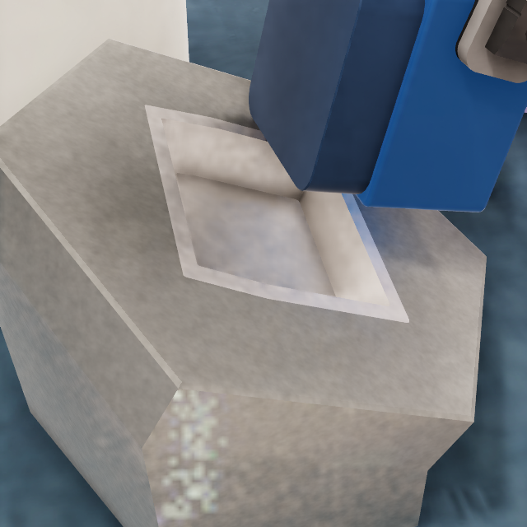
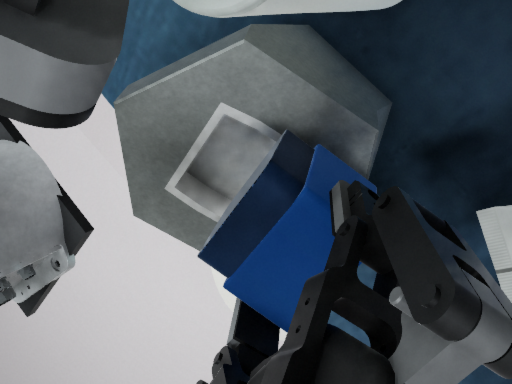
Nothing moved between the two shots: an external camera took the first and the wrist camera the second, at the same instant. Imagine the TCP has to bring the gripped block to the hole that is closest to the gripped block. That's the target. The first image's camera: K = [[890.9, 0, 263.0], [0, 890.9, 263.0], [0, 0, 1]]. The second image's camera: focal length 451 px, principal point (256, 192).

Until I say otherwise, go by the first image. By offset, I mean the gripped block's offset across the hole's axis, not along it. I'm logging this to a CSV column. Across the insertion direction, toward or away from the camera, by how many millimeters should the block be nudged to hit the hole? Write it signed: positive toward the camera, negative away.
31

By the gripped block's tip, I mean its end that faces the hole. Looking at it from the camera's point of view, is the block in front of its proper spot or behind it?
behind

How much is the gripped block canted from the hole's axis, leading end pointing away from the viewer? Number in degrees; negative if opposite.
-3

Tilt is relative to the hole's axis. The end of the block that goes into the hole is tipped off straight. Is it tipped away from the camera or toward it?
toward

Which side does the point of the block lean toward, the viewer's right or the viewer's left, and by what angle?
The viewer's right, 14°

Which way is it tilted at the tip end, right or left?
right

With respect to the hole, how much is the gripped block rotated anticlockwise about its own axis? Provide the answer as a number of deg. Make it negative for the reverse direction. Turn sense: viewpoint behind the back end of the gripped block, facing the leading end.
0
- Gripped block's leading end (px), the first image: (356, 157)
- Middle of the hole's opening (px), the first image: (271, 206)
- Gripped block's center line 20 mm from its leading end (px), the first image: (374, 97)
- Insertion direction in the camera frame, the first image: [-0.43, 0.70, 0.57]
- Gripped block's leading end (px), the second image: (297, 197)
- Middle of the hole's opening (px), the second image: (241, 179)
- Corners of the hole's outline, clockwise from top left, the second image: (226, 110), (316, 167), (252, 235), (172, 189)
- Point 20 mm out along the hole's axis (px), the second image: (234, 200)
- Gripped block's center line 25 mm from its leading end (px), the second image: (291, 217)
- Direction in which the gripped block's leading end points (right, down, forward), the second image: [0.21, -0.40, 0.89]
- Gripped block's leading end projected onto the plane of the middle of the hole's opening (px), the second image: (299, 184)
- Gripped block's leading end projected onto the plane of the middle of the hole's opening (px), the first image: (337, 186)

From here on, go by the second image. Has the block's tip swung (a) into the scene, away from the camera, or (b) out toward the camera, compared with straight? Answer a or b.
a

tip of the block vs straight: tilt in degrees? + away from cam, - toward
+14°
